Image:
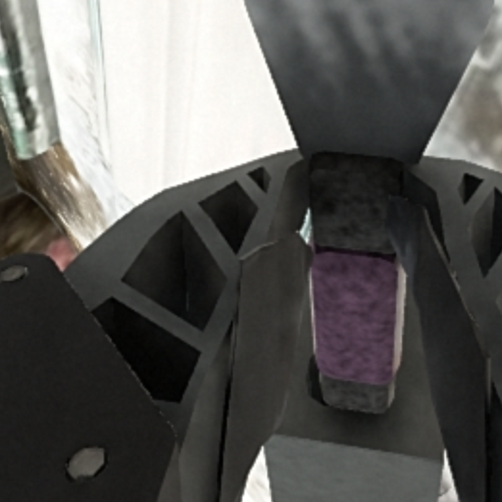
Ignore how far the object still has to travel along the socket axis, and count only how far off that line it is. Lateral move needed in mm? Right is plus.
-2.1 mm
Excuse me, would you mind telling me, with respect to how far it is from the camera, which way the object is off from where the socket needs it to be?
Too near the camera
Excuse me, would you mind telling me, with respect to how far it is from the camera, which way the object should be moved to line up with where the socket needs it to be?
Farther from the camera
